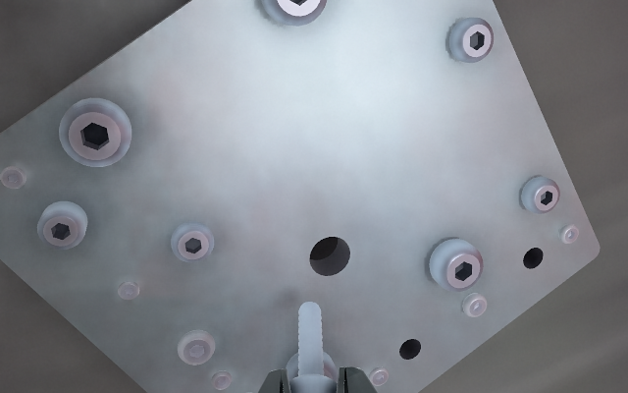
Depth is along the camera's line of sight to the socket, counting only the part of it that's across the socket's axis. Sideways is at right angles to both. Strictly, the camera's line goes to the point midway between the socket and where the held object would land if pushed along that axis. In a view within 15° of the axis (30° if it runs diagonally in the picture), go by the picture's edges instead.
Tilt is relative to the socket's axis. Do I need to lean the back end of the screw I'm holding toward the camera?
Yes.
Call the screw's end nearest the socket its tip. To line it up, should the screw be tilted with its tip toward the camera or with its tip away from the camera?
Tilt it 2° with its tip away from the camera.
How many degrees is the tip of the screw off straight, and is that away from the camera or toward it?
2°, toward the camera
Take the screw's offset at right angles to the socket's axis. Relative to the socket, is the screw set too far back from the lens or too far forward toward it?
Too far back from the lens, 3.0 mm.
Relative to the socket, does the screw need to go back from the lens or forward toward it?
Forward toward the lens, 3.0 mm.
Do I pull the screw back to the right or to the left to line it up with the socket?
right
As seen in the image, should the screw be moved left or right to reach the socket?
Right
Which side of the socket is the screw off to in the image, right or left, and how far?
Left, 10.3 mm
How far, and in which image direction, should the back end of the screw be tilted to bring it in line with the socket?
18° to the right
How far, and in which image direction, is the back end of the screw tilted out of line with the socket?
18° to the left
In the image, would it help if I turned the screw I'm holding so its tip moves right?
No
